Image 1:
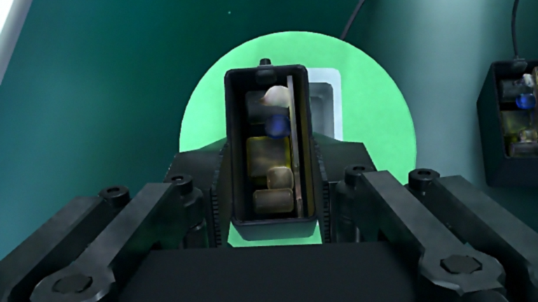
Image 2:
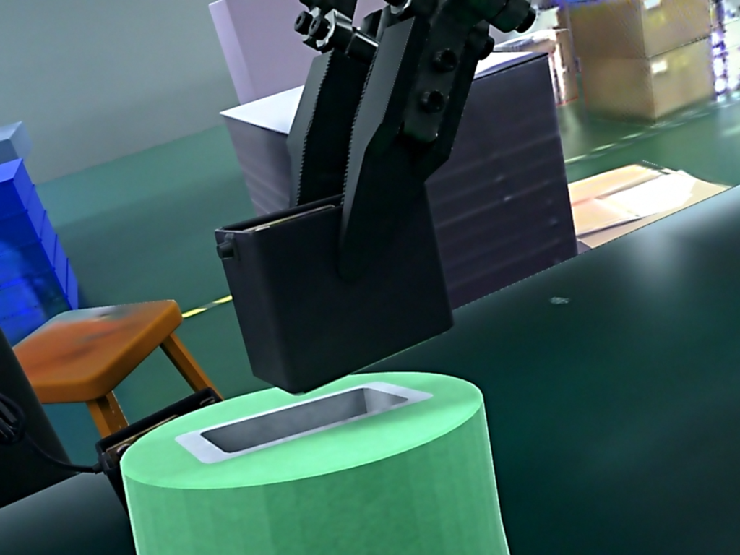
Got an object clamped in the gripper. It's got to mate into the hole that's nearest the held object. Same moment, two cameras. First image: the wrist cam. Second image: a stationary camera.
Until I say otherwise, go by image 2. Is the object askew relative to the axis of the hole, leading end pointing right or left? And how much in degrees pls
4° right

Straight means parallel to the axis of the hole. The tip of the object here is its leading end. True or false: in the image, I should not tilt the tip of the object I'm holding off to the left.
False

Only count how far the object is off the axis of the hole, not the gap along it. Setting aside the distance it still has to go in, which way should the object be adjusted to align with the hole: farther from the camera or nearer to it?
Farther

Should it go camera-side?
No.

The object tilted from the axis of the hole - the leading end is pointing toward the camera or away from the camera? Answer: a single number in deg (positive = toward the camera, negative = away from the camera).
-8

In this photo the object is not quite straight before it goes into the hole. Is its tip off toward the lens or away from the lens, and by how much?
Away from the lens, 8°

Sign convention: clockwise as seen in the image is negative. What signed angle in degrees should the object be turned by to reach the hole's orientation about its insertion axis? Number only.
-3

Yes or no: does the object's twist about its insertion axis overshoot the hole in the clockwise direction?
No
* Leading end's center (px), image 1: (274, 172)
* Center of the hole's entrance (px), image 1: (299, 145)
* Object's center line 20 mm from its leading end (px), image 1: (272, 158)
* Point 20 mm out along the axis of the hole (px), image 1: (306, 136)
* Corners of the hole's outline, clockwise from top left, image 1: (263, 82), (332, 82), (336, 209), (265, 210)
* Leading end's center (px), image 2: (355, 353)
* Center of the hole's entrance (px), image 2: (304, 416)
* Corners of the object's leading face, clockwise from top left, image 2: (251, 378), (403, 316), (459, 328), (294, 401)
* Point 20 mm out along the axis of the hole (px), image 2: (292, 343)
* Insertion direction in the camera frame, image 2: [0.16, 0.99, 0.07]
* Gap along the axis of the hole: 15 mm
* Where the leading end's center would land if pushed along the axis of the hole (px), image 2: (365, 411)
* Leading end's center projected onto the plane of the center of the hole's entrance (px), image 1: (271, 176)

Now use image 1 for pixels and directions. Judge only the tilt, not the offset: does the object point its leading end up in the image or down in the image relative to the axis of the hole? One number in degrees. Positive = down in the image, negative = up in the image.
+7

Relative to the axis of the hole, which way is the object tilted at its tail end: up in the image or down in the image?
Up
